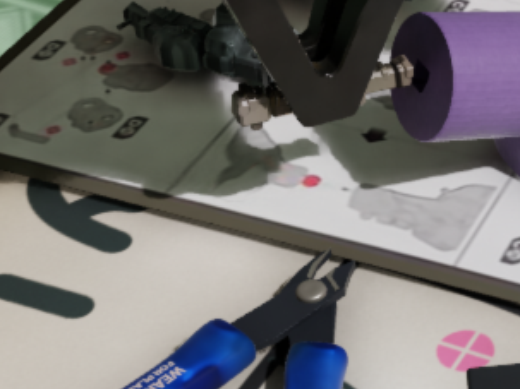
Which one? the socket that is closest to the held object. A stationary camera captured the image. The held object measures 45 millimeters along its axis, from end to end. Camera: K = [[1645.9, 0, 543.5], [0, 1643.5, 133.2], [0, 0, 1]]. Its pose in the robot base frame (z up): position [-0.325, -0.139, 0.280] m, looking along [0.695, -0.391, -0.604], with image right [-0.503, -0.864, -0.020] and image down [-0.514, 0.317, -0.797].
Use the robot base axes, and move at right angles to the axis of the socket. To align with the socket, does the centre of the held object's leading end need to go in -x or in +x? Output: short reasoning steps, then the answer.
Move down in the image ≈ 1.6 mm, along [-0.50, 0.27, -0.82]
Move away from the camera ≈ -1.9 mm, along [0.86, 0.16, -0.48]
x: 1.6 × -0.5 + -1.9 × 0.86 = -2.4 mm
Answer: -x
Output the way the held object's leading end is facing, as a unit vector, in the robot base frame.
[-0.06, -0.99, -0.08]
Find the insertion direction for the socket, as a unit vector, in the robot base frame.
[0.00, -0.95, -0.31]
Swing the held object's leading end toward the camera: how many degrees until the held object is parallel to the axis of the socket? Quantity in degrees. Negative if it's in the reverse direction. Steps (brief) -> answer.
If it were straight, the held object would be seen about 60° from end-on
It's seen about 71° from end-on
Its back end leans 71 - 60 = 11° away from the camera, so its leading end points toward the camera
Answer: -11
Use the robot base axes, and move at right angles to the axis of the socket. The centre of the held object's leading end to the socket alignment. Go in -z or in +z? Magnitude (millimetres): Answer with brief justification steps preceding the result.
Move down in the image ≈ 1.6 mm, along [-0.50, 0.27, -0.82]
Move away from the camera ≈ -1.9 mm, along [0.86, 0.16, -0.48]
z: 1.6 × -0.82 + -1.9 × -0.48 = -0.4 mm
Answer: -z, 0.4 mm
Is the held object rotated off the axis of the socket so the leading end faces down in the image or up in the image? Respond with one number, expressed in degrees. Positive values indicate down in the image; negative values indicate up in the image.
-10
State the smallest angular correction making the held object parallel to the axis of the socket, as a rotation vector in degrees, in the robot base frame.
[13, -1, 3]
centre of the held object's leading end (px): (408, 71)
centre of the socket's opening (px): (420, 77)
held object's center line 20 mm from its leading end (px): (333, 87)
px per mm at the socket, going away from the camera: 2.0
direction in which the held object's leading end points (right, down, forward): [0.89, -0.22, 0.40]
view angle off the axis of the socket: 60°
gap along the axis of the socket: 2.1 mm
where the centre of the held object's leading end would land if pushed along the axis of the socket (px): (416, 70)
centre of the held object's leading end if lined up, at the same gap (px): (413, 77)
